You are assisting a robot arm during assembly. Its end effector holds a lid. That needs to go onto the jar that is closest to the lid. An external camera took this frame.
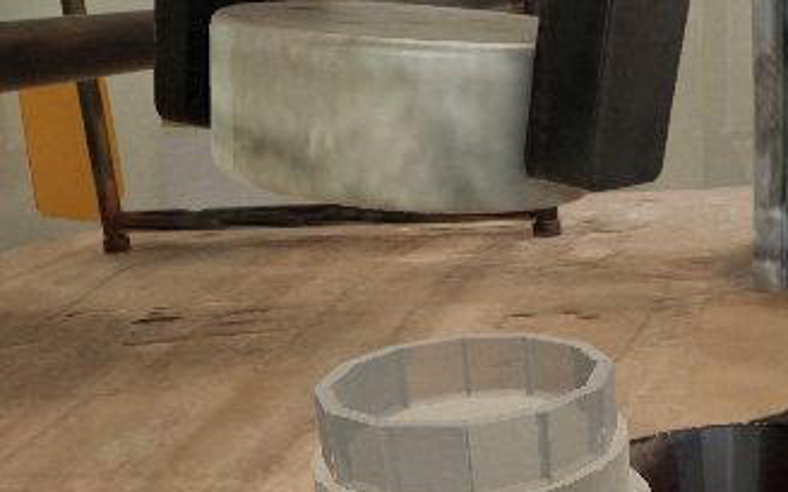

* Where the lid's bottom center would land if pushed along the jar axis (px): (430, 383)
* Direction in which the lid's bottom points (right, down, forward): [-0.08, 0.91, 0.42]

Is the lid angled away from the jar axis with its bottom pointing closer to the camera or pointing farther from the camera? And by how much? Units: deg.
Farther, 3°

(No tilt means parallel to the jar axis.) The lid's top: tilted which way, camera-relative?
Toward the camera.
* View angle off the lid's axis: 79°

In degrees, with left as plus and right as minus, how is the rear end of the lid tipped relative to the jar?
-9°

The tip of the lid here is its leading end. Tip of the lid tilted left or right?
Left

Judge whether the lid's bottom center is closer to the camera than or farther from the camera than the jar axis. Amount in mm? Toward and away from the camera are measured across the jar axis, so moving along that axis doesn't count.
Closer, 2.5 mm
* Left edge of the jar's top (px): (312, 389)
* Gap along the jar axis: 24.0 mm
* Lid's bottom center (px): (406, 173)
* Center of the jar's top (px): (463, 374)
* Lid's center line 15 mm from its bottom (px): (413, 26)

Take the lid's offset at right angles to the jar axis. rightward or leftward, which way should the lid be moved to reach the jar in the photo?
rightward
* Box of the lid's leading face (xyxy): [211, 139, 595, 216]
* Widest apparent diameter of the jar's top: 299 px
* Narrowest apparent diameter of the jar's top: 91 px

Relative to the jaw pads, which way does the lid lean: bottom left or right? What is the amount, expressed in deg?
0°
